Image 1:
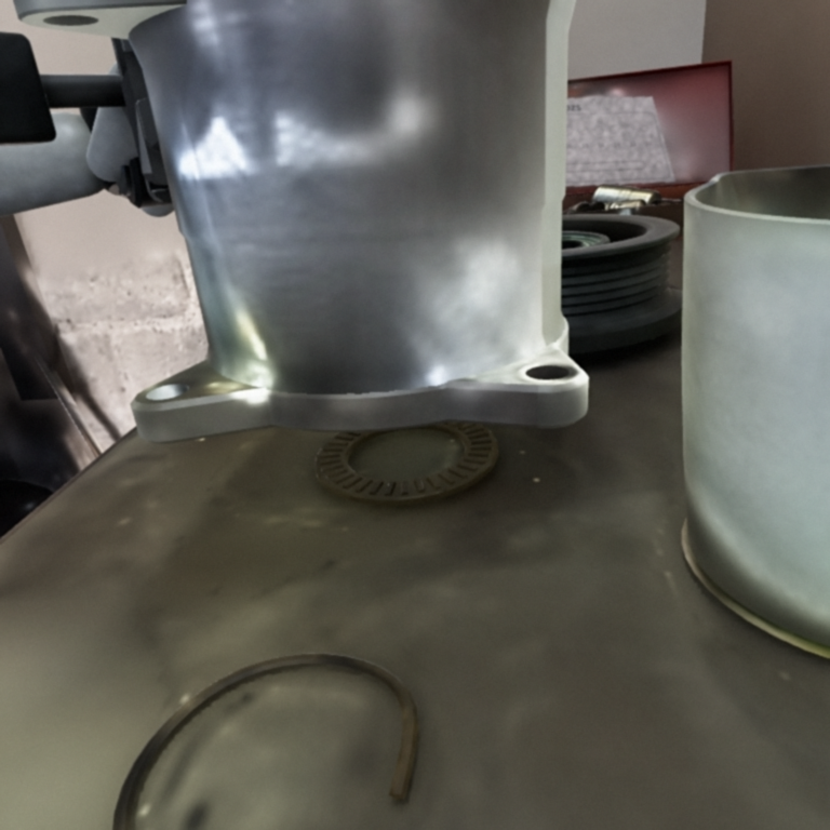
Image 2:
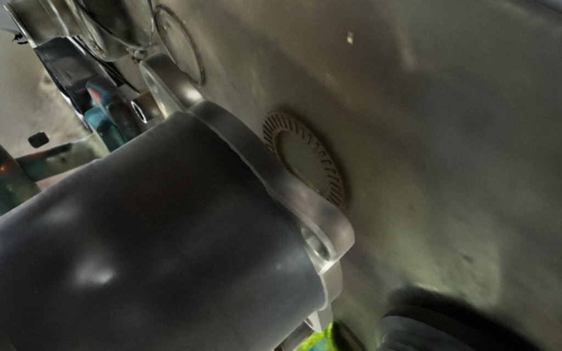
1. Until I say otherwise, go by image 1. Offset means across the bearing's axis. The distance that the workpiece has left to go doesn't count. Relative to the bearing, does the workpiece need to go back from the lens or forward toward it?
Forward toward the lens, 2 mm.
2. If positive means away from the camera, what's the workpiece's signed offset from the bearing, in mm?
+2 mm
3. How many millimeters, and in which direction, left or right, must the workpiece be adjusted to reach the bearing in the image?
2 mm, right
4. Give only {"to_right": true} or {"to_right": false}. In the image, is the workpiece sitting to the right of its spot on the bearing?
{"to_right": false}
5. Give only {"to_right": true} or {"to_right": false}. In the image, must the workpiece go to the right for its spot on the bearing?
{"to_right": true}
